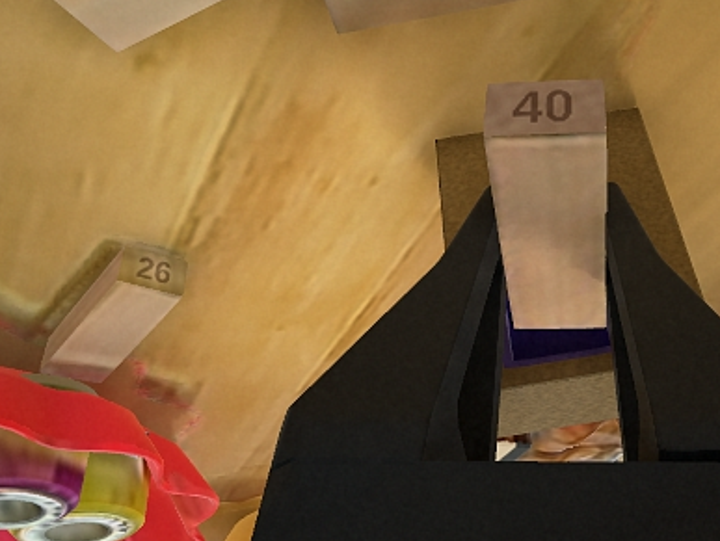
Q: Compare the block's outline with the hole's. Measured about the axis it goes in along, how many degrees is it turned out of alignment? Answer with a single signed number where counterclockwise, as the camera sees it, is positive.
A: -9 degrees
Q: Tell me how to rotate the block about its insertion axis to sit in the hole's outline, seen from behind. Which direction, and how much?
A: Counterclockwise, 9 degrees
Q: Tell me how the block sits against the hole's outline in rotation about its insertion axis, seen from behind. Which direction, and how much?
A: Clockwise, 9 degrees
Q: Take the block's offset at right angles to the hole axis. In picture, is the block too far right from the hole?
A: Yes
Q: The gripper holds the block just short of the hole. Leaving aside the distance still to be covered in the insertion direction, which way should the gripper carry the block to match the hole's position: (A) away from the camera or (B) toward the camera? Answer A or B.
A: A
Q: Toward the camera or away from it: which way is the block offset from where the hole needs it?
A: Toward
